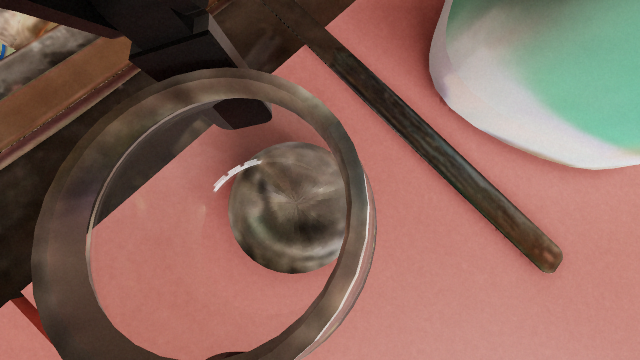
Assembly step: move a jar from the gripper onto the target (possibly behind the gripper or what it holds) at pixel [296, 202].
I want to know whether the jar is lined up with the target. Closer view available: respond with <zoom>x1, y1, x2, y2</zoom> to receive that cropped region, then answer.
<zoom>190, 100, 430, 340</zoom>
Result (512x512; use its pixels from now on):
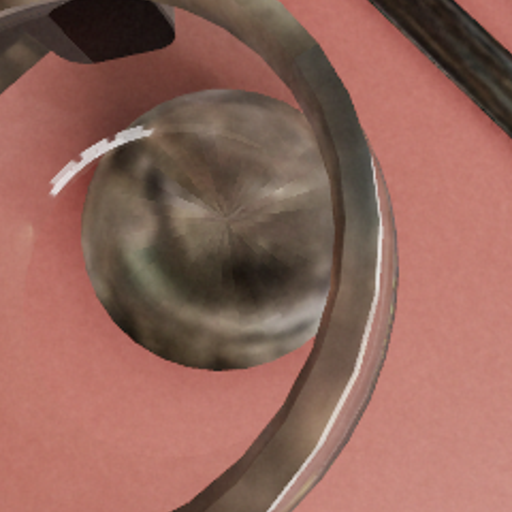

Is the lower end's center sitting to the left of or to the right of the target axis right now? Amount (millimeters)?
Left, 10 mm

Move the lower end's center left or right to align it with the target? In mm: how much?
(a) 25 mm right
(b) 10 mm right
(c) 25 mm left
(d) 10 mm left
b

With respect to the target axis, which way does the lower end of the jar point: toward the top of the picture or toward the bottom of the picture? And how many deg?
Down, 6 deg

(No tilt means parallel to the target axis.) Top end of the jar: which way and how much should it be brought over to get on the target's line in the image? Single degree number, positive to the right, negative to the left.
7°

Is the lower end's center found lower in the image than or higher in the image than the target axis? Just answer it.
Lower

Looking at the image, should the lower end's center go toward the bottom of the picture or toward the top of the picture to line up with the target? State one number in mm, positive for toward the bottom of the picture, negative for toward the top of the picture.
-14
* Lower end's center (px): (180, 278)
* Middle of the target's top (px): (227, 218)
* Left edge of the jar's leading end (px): (17, 281)
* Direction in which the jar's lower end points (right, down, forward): [0.04, 0.31, 0.95]

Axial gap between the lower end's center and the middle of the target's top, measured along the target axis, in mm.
Unclear from nearly end-on: roughly 0 to 11 mm. A side view would settle it.
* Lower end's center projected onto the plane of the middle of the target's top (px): (183, 278)
